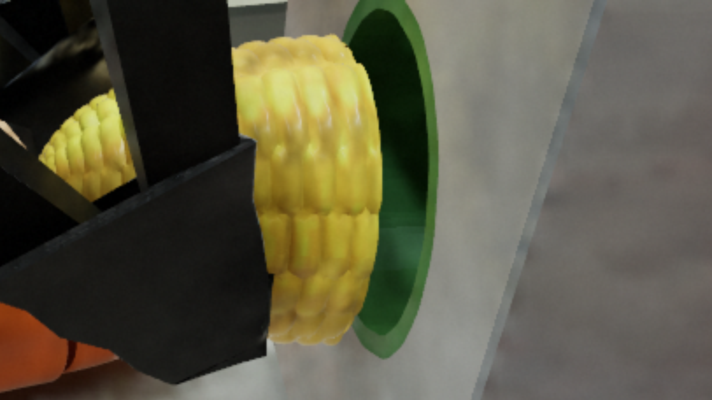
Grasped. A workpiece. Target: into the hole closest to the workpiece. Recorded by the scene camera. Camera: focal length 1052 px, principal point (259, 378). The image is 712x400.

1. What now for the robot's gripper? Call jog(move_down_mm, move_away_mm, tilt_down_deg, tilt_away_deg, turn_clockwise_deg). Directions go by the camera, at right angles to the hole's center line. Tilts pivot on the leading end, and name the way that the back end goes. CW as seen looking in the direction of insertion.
jog(-2.1, -3.7, 1, 5, 0)
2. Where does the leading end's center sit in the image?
(326, 190)
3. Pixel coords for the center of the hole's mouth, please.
(373, 172)
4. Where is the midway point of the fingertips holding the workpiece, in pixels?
(200, 265)
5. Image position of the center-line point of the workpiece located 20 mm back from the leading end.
(177, 191)
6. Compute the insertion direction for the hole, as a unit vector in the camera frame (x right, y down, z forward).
[0.98, -0.06, 0.18]
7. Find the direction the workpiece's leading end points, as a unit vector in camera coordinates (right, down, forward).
[0.96, -0.05, 0.26]
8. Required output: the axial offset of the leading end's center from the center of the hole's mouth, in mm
5.4 mm
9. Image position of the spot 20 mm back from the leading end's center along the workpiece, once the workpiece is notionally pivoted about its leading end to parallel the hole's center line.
(175, 194)
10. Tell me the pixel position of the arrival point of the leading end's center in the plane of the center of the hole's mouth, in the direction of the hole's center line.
(365, 189)
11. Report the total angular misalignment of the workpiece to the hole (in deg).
5°
